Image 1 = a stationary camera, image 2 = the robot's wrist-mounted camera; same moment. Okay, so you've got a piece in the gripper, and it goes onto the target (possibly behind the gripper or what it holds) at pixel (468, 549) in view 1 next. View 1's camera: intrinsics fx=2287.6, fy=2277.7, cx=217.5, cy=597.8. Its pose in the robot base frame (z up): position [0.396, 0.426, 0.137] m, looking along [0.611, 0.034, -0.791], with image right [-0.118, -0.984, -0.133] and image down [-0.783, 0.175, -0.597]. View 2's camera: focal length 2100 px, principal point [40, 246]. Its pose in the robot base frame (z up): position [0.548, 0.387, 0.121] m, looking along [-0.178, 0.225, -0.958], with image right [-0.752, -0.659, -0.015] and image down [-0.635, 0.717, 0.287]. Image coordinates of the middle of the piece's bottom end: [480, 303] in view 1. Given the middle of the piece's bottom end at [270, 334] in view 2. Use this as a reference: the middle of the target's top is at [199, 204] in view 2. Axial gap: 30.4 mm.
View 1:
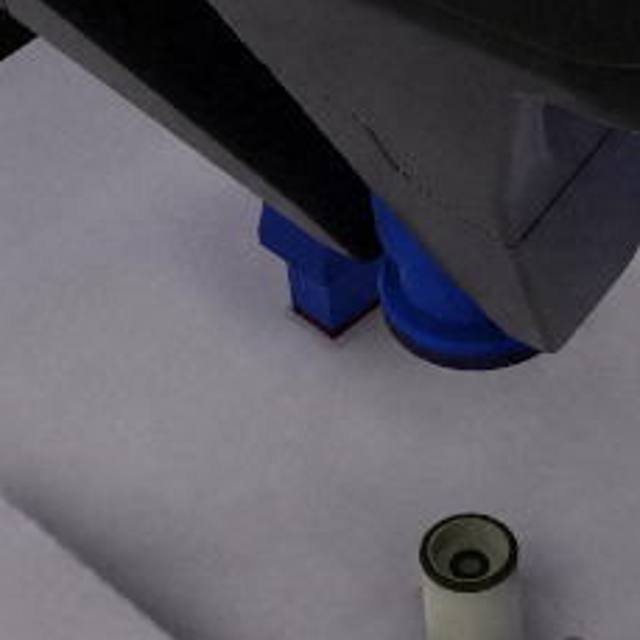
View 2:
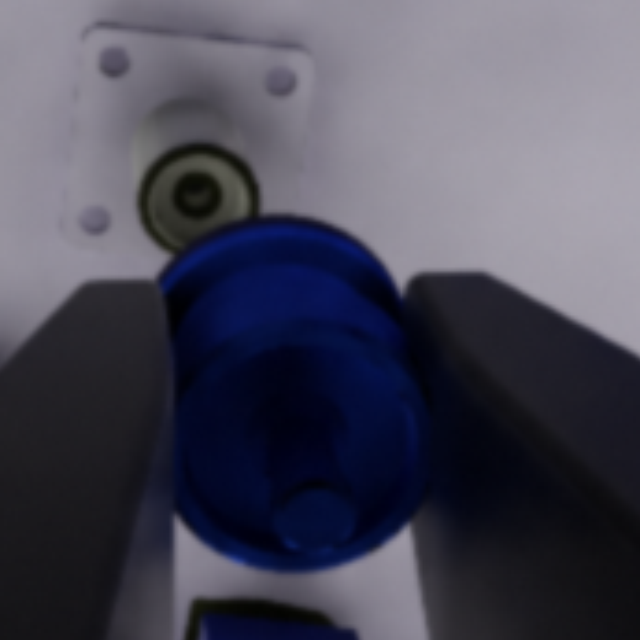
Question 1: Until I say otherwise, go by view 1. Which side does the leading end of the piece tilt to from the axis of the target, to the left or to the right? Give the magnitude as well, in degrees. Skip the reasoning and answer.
right, 2°
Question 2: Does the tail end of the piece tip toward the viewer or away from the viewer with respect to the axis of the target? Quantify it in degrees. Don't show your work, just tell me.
toward, 2°
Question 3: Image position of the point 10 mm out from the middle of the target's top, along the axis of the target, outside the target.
[462, 474]
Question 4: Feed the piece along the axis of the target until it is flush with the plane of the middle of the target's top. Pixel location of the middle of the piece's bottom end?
[495, 553]
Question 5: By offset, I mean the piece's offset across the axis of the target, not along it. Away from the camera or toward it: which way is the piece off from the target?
toward
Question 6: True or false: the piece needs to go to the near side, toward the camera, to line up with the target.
False
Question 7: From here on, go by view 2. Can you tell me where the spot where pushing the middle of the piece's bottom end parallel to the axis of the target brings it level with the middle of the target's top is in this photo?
[230, 189]
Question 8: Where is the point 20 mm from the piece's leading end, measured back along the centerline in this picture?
[311, 496]
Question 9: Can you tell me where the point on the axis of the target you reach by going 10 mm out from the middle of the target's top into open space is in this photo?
[208, 245]
